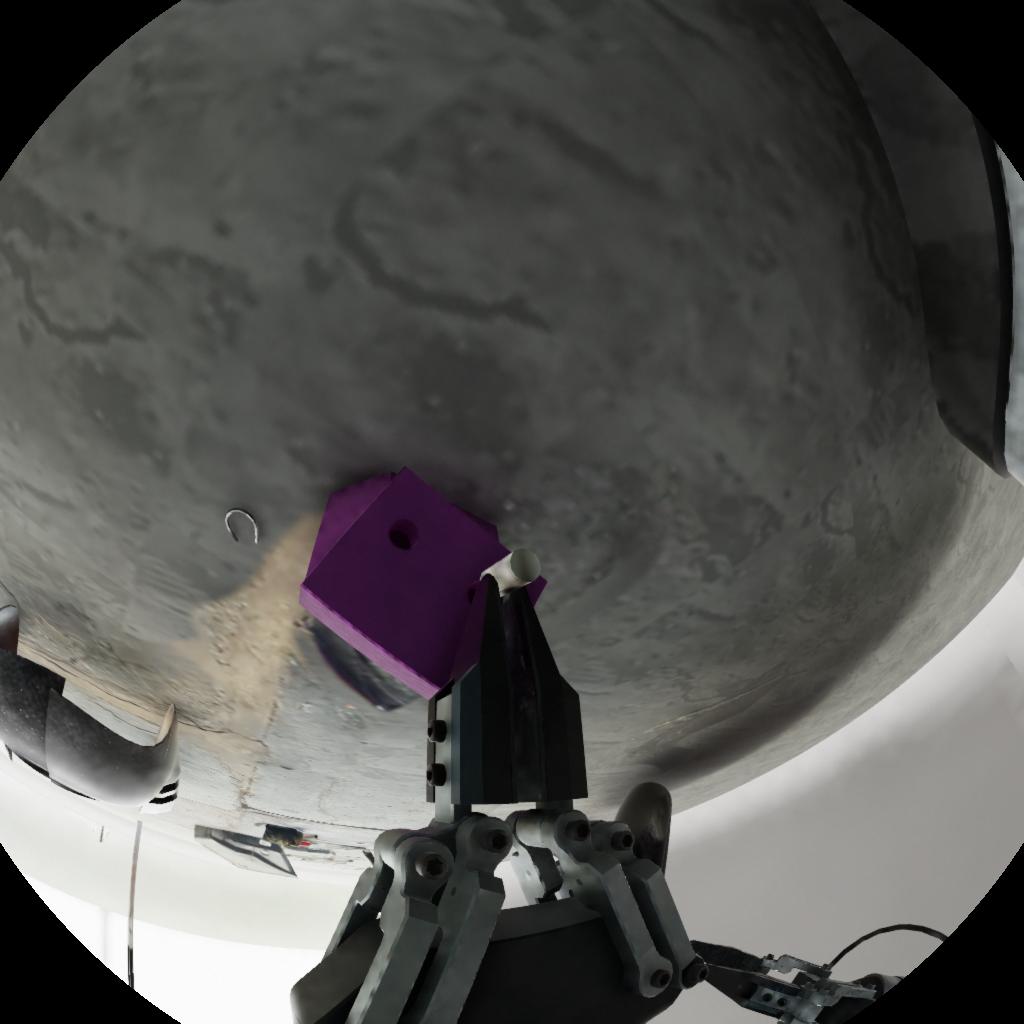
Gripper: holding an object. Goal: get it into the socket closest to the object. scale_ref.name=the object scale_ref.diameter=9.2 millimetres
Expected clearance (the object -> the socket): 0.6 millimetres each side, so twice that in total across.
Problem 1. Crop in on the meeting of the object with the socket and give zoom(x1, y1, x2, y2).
zoom(430, 530, 560, 660)
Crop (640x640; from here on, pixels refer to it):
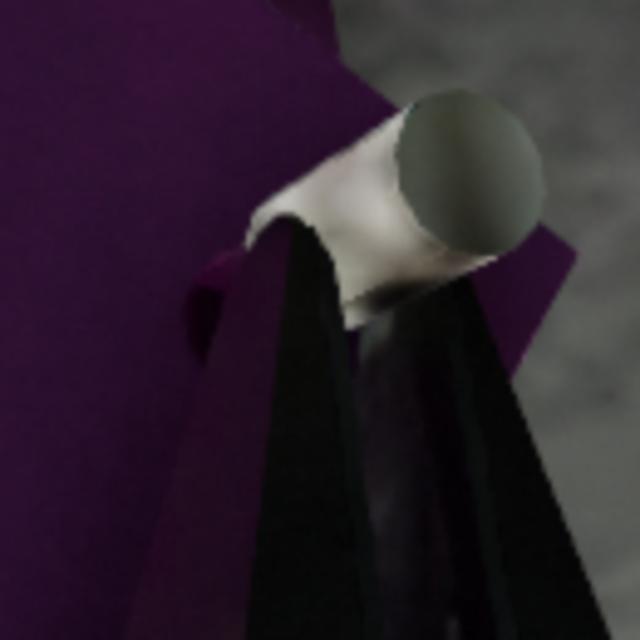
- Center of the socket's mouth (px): (256, 322)
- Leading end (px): (315, 260)
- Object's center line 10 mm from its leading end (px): (398, 213)
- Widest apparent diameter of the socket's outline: 155 px
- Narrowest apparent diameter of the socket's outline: 136 px
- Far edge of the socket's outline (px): (316, 291)
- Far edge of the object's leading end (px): (374, 229)
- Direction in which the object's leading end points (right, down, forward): [-0.49, 0.39, 0.78]
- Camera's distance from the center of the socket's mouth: 13.7 cm
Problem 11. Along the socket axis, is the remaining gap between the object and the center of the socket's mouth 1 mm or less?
No
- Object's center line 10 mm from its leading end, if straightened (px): (396, 216)
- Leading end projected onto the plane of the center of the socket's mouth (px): (205, 319)
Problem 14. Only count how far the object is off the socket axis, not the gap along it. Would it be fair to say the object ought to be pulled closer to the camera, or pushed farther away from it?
pushed
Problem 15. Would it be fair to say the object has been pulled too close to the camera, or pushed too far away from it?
pulled
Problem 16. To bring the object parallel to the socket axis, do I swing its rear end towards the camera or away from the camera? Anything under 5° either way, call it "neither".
neither
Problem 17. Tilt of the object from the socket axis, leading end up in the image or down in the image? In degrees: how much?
1° down
